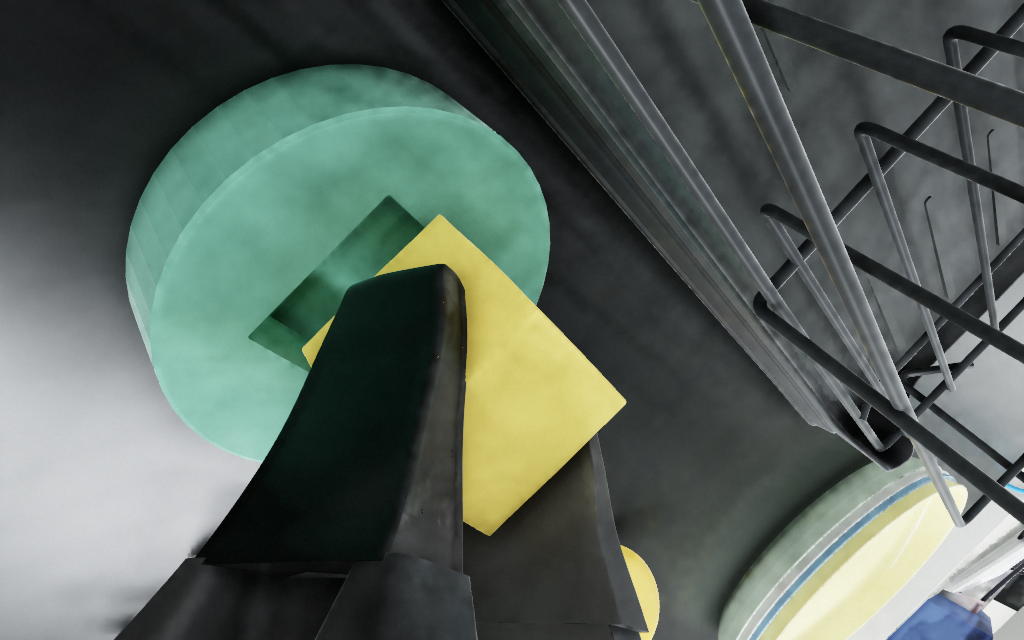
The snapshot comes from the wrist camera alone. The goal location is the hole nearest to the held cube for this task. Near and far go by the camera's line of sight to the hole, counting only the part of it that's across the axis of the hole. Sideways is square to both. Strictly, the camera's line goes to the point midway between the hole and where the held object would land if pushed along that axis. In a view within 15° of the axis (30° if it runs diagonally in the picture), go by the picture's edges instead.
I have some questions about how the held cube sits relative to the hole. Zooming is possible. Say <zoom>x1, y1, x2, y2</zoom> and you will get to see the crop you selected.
<zoom>190, 90, 650, 550</zoom>
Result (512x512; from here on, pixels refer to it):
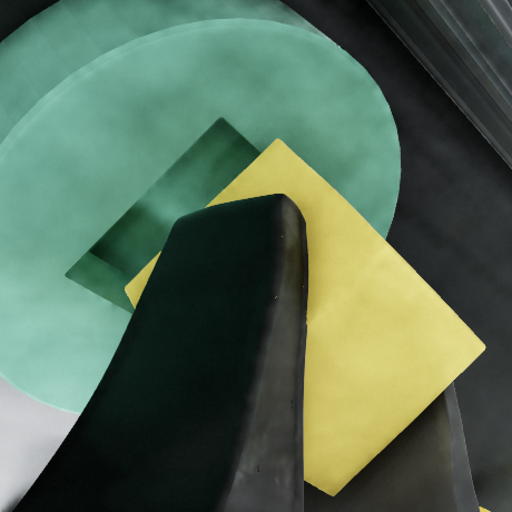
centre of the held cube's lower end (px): (260, 261)
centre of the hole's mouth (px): (209, 244)
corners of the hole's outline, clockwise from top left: (220, 115), (331, 218), (200, 351), (63, 275)
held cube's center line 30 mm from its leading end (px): (346, 367)
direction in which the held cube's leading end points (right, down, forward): [-0.51, -0.52, 0.68]
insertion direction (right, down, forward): [-0.52, -0.56, 0.64]
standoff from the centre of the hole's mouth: 7.5 mm
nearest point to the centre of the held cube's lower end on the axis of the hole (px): (227, 269)
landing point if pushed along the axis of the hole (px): (241, 238)
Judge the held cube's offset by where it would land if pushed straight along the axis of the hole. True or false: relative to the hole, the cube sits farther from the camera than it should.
True
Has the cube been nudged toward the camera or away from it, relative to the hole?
Away from it
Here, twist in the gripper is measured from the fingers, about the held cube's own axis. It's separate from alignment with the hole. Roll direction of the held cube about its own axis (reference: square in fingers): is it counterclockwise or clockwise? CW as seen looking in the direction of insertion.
clockwise
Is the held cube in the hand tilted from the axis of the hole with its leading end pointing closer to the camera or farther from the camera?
farther
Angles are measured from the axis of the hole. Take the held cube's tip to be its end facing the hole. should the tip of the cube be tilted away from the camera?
no
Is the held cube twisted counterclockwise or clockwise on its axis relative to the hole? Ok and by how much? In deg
clockwise, 1.5°
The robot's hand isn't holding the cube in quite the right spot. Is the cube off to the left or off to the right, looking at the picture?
It's off to the right.
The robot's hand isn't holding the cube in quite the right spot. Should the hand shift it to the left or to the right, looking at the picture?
It should shift it to the left.
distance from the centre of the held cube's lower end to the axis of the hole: 6.2 mm
